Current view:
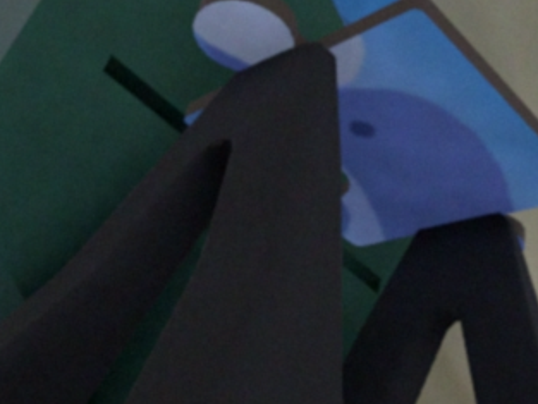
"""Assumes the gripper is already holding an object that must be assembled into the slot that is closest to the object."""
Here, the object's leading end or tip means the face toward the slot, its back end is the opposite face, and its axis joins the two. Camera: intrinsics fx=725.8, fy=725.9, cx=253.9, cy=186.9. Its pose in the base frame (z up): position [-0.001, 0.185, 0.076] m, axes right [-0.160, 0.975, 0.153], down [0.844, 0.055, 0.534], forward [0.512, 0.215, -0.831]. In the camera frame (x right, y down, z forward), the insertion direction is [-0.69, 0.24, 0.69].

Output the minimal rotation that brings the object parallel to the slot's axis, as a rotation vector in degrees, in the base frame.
[0, 0, 0]
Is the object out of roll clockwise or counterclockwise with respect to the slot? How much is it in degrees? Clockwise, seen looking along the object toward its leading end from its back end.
counterclockwise, 4 degrees
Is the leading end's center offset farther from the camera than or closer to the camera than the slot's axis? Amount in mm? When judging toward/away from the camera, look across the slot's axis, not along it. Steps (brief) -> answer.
Leading end at (279, 181), slot at (261, 189)
Gap along the axis ≈ 7.1 mm
Pushed straight in, it lands at (248, 192)
Its miss has a component of 13.6 px closer to the camera
Scale that way ≈ 4.21 px/mm
Offset = 13.6 / 4.21 = 3.2 mm
=> closer, 3.2 mm
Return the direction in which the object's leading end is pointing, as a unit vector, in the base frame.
[0.66, -0.51, -0.56]
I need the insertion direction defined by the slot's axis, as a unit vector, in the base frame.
[0.66, -0.51, -0.55]
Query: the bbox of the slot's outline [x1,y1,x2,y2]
[102, 54, 381, 294]
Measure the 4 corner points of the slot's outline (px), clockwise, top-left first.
(111, 54), (381, 278), (378, 294), (102, 70)
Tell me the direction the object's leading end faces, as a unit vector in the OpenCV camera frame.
[-0.69, 0.23, 0.69]
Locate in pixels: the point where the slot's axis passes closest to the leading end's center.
(292, 178)
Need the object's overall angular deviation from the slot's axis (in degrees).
0 degrees
